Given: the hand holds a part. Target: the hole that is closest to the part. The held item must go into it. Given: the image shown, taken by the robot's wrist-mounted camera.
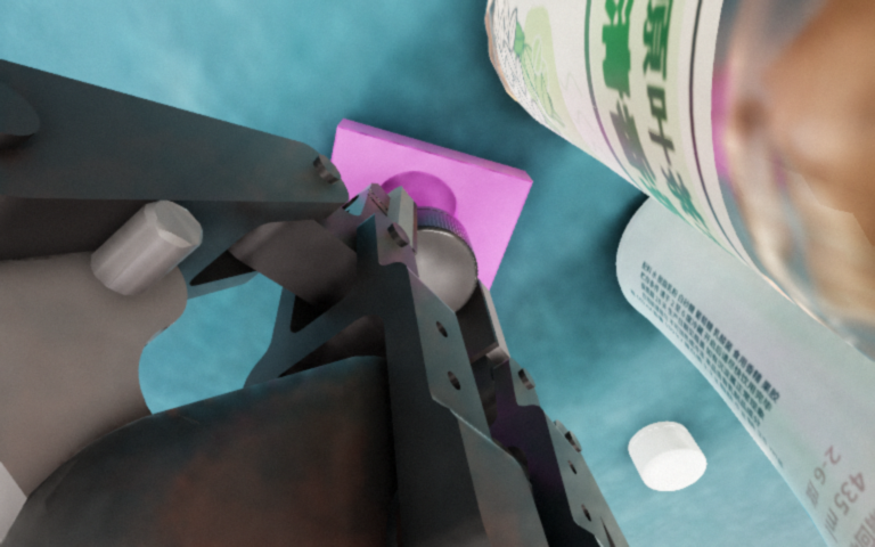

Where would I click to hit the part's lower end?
(422, 252)

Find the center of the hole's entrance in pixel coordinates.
(414, 214)

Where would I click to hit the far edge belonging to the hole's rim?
(415, 253)

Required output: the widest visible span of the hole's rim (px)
88

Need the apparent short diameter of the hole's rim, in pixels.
82

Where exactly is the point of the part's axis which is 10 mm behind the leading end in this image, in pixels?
(424, 266)

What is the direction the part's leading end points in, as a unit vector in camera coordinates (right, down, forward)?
[-0.07, -0.45, 0.89]

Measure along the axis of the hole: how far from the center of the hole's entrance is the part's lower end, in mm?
26.1 mm

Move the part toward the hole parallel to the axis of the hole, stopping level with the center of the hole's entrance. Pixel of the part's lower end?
(422, 220)

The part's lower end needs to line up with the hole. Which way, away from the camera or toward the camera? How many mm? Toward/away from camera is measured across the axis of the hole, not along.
2.4 mm toward

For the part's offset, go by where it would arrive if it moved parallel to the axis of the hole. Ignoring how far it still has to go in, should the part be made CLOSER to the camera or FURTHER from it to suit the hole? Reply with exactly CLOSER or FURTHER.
CLOSER

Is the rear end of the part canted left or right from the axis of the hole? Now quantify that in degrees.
1.6 degrees right
